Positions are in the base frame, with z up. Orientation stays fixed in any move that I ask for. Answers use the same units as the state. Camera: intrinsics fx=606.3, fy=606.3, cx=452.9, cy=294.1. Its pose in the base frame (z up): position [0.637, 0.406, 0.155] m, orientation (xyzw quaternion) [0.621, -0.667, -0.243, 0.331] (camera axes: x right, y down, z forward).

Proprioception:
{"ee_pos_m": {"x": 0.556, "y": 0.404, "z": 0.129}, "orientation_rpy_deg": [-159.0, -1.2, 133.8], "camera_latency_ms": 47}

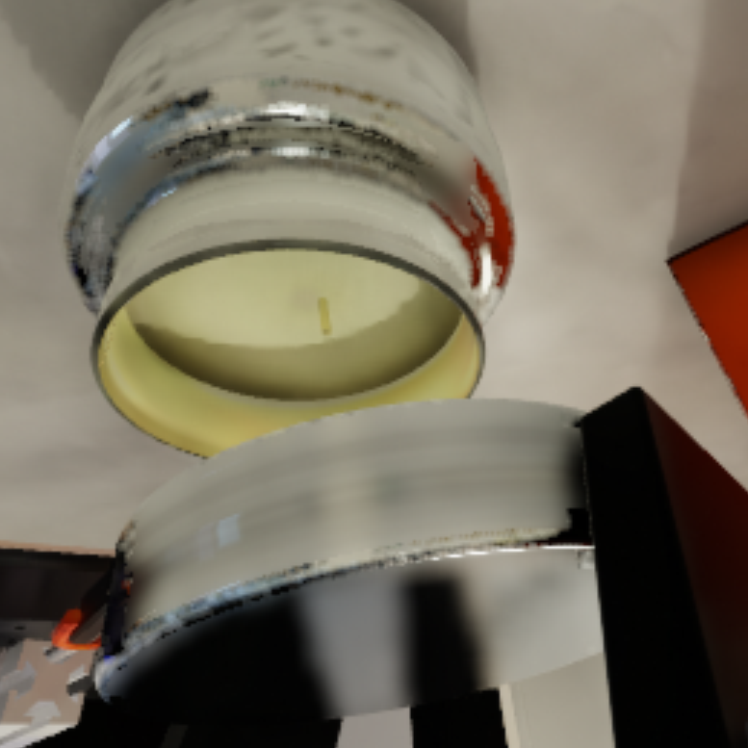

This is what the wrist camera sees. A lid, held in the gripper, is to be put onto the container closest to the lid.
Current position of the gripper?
{"x": 0.556, "y": 0.404, "z": 0.129}
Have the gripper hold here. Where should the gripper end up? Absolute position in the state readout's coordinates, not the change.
{"x": 0.556, "y": 0.404, "z": 0.129}
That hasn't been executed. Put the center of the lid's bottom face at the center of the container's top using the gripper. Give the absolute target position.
{"x": 0.552, "y": 0.418, "z": 0.101}
